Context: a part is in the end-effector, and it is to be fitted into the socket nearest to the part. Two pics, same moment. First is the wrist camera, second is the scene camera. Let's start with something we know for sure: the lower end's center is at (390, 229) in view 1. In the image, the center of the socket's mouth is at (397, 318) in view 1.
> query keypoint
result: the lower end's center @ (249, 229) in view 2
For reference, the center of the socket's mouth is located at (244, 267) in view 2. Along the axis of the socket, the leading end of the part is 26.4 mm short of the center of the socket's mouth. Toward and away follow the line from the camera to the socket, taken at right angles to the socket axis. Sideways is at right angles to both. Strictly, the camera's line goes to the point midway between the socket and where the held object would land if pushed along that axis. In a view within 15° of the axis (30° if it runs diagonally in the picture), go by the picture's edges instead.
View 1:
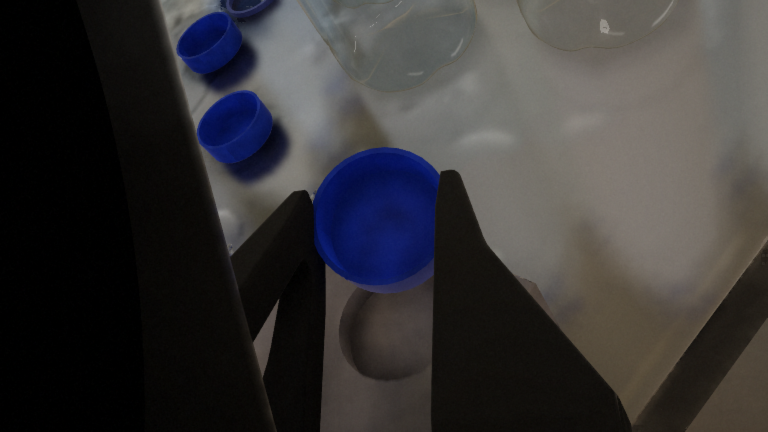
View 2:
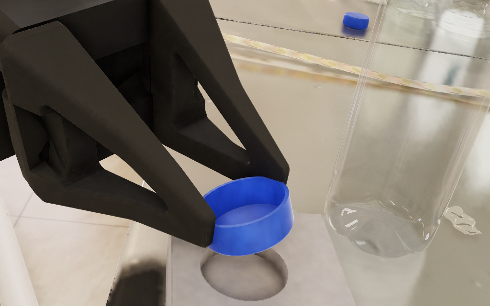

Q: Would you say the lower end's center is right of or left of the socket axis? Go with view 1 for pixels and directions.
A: right

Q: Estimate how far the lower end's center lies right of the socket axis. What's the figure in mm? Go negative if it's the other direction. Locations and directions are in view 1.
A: 12.1

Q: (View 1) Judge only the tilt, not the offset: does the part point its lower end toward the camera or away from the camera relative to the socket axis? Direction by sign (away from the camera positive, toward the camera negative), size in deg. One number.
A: 22

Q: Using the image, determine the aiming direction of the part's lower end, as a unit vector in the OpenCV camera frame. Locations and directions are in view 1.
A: [0.22, 0.29, 0.93]

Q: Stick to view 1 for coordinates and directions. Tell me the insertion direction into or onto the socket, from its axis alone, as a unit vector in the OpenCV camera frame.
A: [0.42, 0.54, 0.73]

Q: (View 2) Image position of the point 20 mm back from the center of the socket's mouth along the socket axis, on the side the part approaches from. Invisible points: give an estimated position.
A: (253, 223)

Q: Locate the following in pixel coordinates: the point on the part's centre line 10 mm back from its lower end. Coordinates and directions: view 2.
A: (242, 202)

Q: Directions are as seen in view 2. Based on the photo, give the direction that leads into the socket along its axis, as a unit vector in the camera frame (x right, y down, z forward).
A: [-0.15, 0.85, 0.50]

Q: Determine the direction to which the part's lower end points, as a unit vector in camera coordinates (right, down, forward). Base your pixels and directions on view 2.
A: [0.21, 0.89, 0.40]

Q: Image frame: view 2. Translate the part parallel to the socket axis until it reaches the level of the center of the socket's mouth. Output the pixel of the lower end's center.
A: (237, 290)

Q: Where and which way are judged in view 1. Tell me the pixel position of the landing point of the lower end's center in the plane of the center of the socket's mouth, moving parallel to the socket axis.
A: (434, 286)

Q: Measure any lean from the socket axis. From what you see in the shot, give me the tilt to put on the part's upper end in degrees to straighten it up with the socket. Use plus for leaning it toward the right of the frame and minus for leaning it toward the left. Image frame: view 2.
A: 22°

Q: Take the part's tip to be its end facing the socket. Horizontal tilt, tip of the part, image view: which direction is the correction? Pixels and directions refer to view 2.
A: Left

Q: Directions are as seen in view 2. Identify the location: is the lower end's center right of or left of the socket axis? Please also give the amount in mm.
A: left, 0.9 mm

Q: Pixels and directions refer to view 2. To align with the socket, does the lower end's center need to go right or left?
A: right
